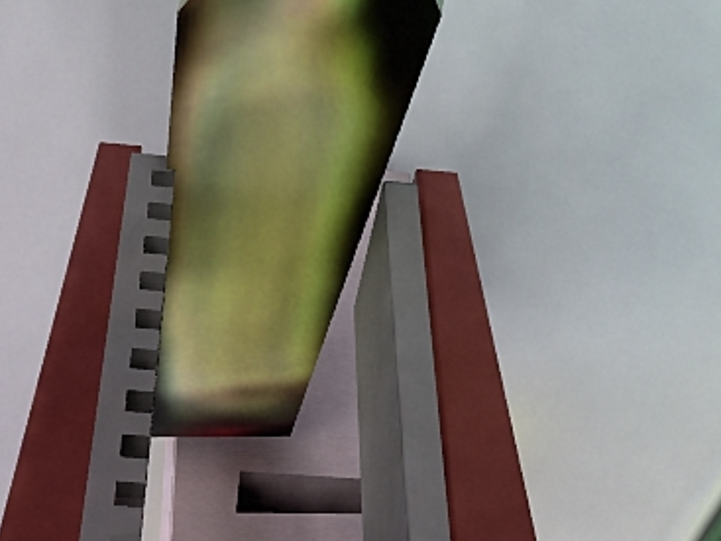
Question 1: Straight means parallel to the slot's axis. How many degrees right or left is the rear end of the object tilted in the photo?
2° right.
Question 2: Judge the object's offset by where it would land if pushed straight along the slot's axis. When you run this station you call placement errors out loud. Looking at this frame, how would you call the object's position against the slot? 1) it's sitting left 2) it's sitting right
1
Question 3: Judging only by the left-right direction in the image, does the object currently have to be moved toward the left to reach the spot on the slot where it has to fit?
No
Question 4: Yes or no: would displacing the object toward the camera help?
Yes
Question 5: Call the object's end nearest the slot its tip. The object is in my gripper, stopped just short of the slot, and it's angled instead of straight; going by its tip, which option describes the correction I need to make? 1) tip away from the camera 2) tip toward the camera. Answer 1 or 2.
2
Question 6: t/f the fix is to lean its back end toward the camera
false
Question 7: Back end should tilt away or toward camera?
away
